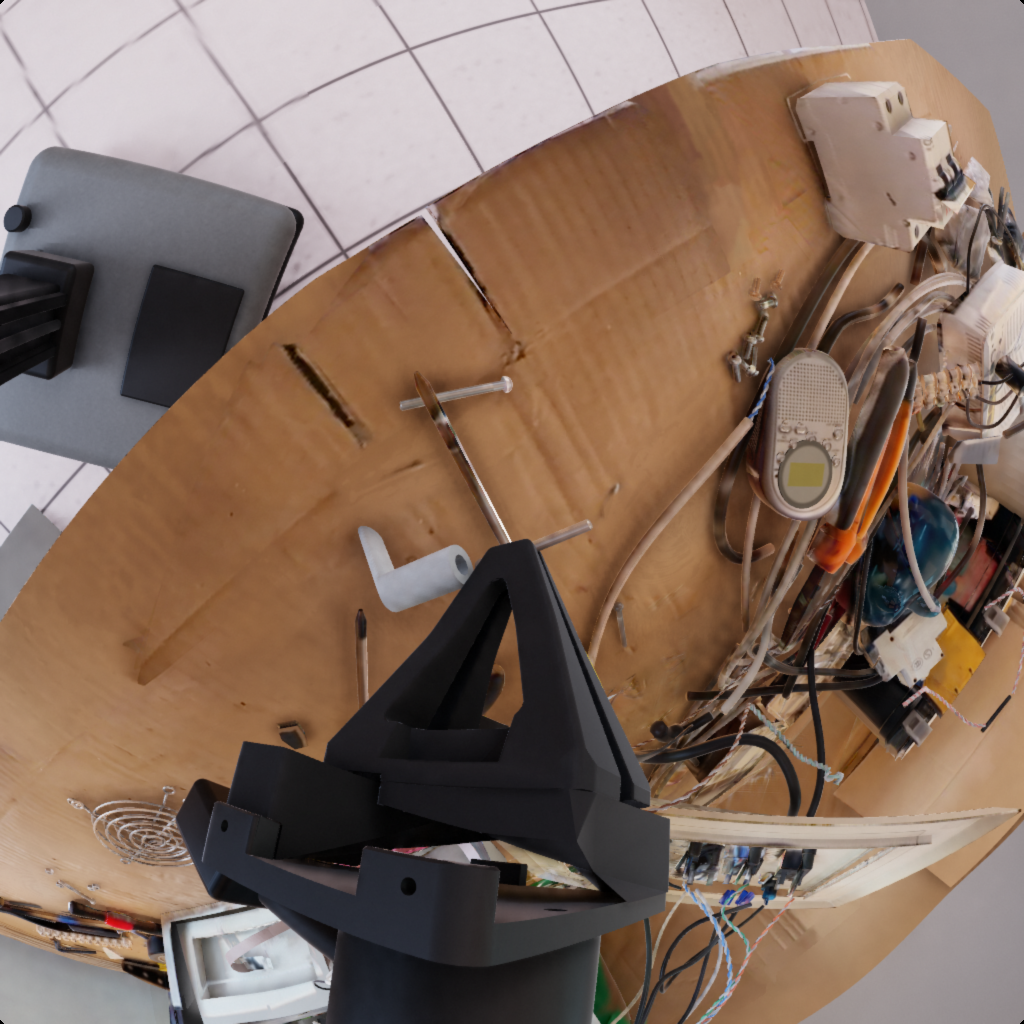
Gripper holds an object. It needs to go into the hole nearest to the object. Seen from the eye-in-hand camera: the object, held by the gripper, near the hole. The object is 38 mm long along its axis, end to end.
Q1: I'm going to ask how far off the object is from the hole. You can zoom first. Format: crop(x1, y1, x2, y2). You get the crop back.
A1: crop(420, 480, 580, 640)
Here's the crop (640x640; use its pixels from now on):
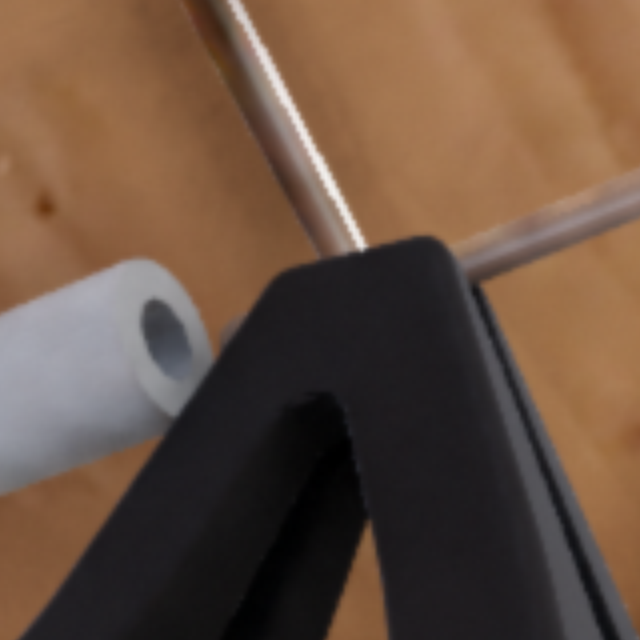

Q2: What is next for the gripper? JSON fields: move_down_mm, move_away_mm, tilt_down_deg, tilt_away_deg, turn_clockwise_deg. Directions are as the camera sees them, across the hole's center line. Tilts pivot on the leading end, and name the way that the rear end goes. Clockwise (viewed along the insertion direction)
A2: {"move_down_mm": -3.1, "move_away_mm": -7.7, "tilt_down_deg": 1, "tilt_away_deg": -4, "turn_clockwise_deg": 0}
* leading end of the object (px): (229, 359)
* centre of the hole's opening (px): (166, 339)
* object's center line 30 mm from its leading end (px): (583, 213)
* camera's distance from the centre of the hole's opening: 14.6 cm
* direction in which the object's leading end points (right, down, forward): [-0.87, 0.39, 0.30]

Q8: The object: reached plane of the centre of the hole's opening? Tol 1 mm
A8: yes
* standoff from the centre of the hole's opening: 0.3 mm
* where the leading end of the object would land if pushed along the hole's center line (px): (226, 360)
